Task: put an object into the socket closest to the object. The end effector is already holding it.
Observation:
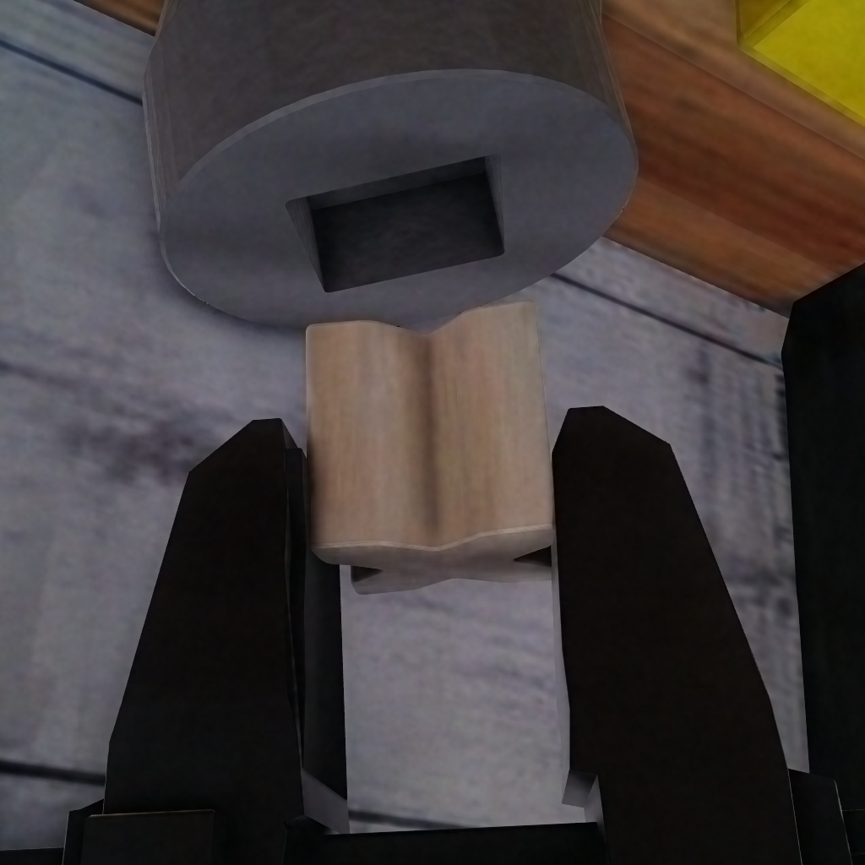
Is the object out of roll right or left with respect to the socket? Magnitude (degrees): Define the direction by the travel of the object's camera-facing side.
left, 3°
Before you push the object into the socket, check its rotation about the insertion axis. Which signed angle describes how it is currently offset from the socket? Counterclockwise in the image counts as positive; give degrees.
+3°
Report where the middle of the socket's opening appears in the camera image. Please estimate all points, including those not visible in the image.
(404, 230)
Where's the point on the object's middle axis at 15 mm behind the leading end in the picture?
(441, 482)
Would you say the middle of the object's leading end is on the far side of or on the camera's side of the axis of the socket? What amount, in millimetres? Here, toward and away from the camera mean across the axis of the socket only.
camera's side, 17.7 mm
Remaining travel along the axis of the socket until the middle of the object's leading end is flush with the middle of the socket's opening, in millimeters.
26.6 mm
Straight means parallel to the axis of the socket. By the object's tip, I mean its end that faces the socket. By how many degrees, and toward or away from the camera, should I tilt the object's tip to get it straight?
3 degrees, toward the camera.
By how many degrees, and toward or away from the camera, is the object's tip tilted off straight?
3 degrees, away from the camera.
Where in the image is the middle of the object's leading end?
(434, 358)
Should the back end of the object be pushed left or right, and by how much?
Right, 8°
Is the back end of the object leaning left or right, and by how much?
Left, 8°
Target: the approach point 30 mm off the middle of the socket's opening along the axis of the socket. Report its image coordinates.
(444, 430)
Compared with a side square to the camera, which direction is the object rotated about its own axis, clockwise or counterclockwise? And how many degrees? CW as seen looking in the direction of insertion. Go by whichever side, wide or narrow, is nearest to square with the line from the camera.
counterclockwise, 7°
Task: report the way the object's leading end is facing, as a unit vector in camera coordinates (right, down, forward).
[-0.05, -0.94, 0.34]
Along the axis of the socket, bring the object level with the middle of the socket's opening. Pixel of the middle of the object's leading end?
(394, 160)
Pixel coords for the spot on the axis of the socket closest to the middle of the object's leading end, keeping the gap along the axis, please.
(440, 406)
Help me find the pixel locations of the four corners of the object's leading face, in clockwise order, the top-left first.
(302, 322), (535, 297), (545, 388), (353, 406)
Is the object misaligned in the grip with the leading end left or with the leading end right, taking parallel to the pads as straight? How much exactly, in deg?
0°
